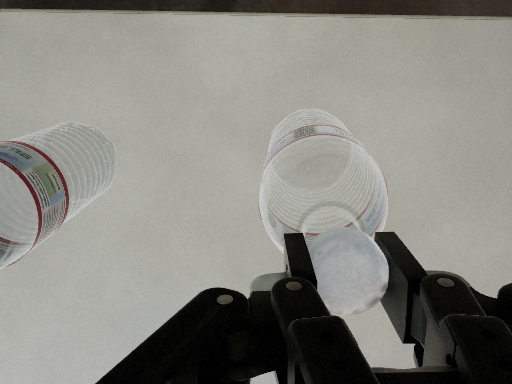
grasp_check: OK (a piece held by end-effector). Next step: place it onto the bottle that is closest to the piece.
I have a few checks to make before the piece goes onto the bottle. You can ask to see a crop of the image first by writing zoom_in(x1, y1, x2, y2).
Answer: zoom_in(290, 190, 430, 330)
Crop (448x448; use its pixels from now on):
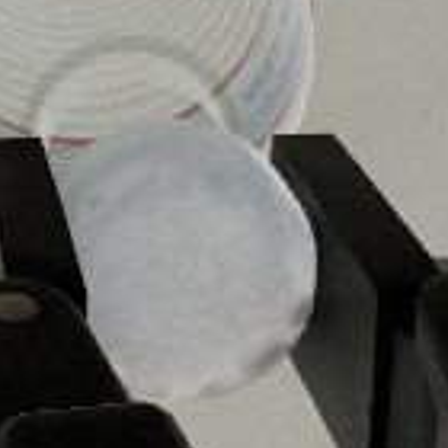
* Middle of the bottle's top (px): [136, 173]
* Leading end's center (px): [164, 242]
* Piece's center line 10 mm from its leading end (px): [183, 279]
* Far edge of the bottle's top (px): [158, 258]
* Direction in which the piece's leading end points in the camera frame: [-0.02, -0.21, 0.98]
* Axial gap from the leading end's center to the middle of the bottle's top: 16 mm
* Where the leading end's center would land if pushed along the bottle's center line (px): [149, 185]
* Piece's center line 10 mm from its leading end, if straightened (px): [174, 284]
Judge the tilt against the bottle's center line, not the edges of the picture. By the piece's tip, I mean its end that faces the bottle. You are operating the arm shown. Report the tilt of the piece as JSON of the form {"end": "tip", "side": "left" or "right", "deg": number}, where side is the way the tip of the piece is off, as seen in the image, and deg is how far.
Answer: {"end": "tip", "side": "left", "deg": 6}
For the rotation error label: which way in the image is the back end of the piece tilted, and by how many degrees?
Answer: Right, 6°
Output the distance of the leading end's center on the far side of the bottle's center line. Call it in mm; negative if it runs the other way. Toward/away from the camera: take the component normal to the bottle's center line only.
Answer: 2
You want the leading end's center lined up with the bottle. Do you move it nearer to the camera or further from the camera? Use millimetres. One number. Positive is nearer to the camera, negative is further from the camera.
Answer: 2
